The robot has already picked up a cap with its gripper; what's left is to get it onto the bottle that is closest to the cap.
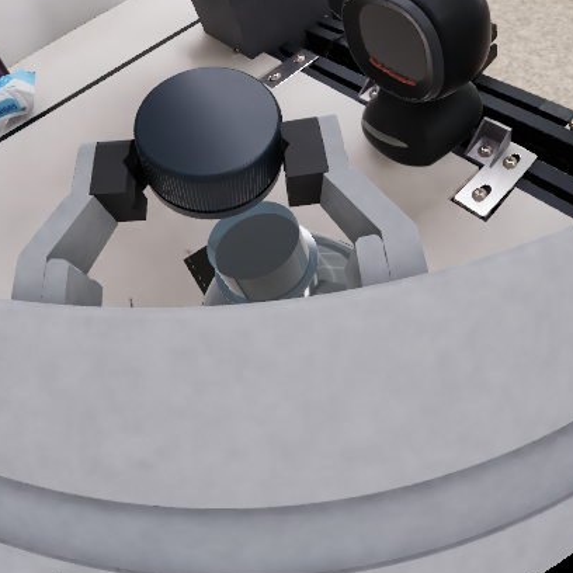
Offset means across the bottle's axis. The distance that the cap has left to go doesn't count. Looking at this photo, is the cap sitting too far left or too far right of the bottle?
It's sitting too far right.
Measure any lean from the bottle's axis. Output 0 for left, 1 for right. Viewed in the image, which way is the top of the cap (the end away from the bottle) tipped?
1
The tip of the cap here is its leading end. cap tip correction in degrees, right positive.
10.7
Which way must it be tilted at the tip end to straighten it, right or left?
right
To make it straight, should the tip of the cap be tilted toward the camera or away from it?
The tip should be tilted 15.4° toward the camera.
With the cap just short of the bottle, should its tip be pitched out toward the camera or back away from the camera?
Out toward the camera
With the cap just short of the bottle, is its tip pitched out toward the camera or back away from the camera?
Back away from the camera
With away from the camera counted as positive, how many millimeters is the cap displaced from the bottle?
2 mm
